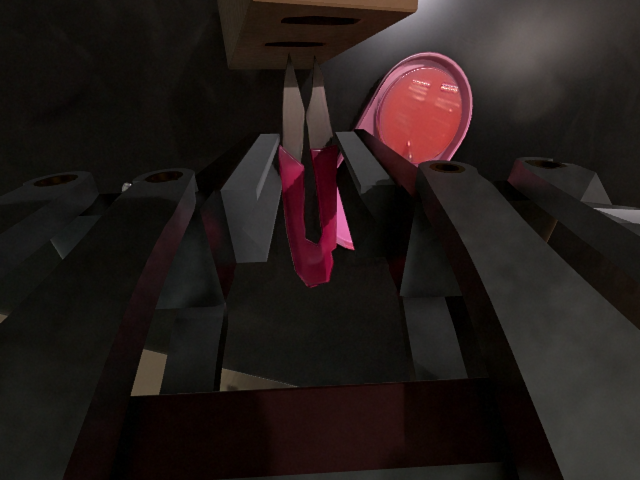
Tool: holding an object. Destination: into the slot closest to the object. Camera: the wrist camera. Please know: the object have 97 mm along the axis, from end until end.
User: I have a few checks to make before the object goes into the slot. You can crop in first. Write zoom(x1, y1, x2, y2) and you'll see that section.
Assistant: zoom(220, 0, 430, 210)
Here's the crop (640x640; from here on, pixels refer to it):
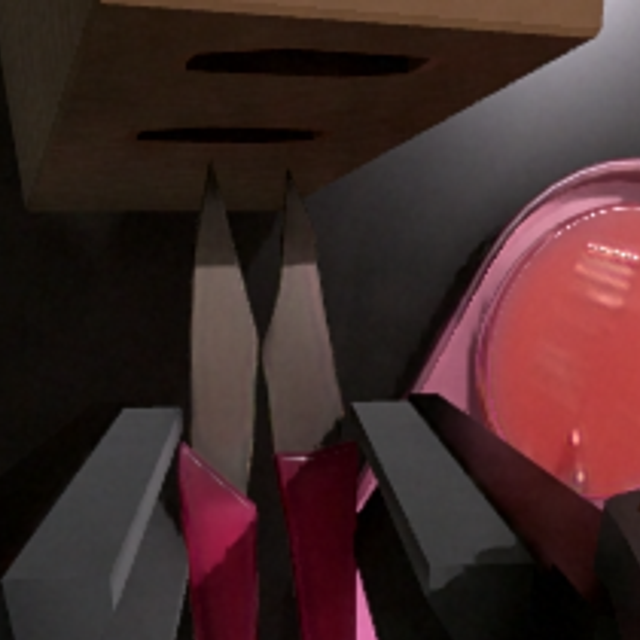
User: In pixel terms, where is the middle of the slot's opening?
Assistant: x=232, y=135
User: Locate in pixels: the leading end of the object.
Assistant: x=249, y=160
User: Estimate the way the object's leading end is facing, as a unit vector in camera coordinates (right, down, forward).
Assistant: [-0.05, -0.92, -0.40]
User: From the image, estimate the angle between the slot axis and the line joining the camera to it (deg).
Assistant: 78 deg
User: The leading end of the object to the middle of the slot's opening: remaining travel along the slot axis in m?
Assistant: 0.003 m
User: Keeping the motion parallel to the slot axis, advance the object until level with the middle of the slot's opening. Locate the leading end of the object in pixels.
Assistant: x=246, y=129
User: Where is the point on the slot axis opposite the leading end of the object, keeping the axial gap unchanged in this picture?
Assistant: x=234, y=165
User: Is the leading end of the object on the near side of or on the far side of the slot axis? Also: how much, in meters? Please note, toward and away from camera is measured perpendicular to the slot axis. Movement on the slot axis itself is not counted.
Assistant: near side, 0.002 m
